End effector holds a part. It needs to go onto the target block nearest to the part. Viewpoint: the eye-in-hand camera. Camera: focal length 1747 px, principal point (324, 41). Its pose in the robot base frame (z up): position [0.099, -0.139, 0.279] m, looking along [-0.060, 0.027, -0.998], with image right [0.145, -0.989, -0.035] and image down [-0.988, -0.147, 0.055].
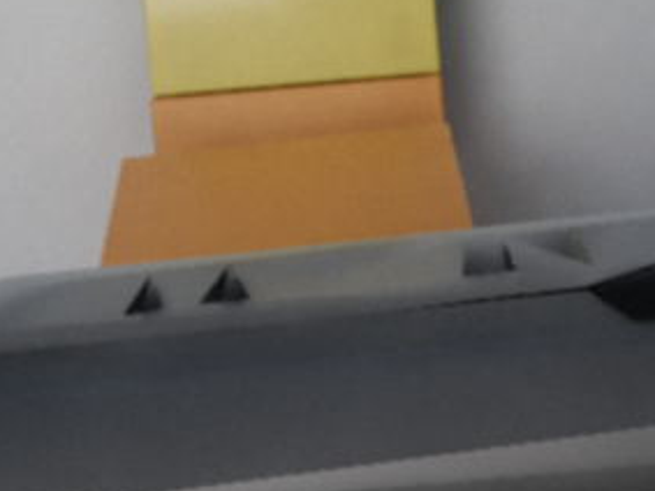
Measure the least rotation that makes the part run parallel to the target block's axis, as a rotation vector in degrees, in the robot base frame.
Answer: [-6, 16, 0]
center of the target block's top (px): (307, 232)
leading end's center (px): (302, 285)

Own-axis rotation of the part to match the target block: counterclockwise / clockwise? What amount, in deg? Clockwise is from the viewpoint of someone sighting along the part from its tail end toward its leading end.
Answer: clockwise, 1°
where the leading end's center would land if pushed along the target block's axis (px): (310, 254)

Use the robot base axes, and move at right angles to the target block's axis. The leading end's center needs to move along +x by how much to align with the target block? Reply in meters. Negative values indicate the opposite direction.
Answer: 0.0031

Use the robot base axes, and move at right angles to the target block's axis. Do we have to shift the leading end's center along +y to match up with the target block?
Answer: yes
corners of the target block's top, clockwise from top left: (148, 98), (441, 72), (466, 366), (175, 389)

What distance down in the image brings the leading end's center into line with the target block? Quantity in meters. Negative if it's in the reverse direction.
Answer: -0.0031

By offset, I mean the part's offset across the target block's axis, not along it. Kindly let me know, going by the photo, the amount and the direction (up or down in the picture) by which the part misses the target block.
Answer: Down, 3.1 mm
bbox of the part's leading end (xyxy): [121, 121, 474, 440]

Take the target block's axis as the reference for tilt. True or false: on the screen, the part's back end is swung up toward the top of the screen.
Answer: False

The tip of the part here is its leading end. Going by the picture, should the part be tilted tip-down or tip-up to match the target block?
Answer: tip-down
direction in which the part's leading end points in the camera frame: [-0.02, -0.33, 0.94]

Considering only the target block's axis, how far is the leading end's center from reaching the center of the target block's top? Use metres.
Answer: Can't tell exactly from nearly end-on: probably 0.0090 to 0.0350 m. A look from the side would help.
